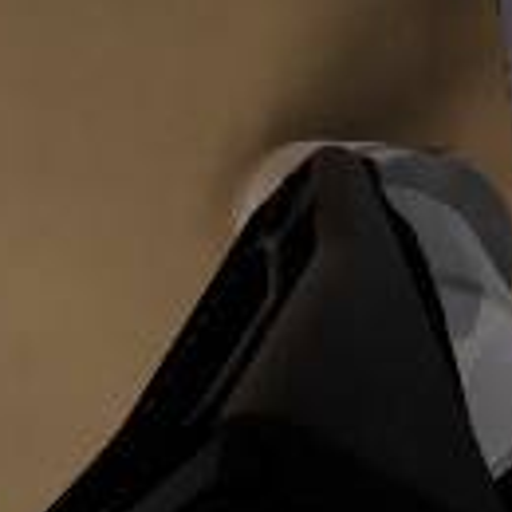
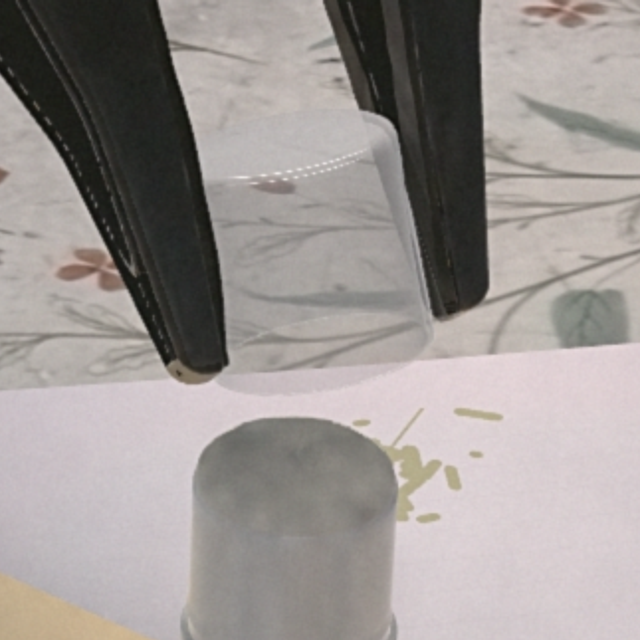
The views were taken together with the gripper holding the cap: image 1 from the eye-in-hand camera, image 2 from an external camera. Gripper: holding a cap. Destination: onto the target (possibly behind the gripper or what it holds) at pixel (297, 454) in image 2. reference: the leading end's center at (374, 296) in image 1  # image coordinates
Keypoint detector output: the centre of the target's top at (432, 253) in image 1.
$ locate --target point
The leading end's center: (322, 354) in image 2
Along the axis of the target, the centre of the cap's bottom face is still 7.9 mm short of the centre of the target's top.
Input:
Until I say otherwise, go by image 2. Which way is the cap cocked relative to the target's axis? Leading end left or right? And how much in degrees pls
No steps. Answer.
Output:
Right, 13°

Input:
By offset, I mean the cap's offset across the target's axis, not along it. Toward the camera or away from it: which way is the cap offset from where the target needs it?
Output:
Away

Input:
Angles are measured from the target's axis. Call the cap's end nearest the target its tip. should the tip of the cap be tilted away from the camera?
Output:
yes

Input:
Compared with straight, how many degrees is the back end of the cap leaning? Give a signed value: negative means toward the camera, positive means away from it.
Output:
+13°
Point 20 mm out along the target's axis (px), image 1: (479, 268)
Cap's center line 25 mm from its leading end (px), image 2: (284, 145)
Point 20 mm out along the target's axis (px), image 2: (304, 302)
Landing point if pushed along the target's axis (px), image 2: (320, 411)
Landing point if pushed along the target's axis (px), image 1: (360, 289)
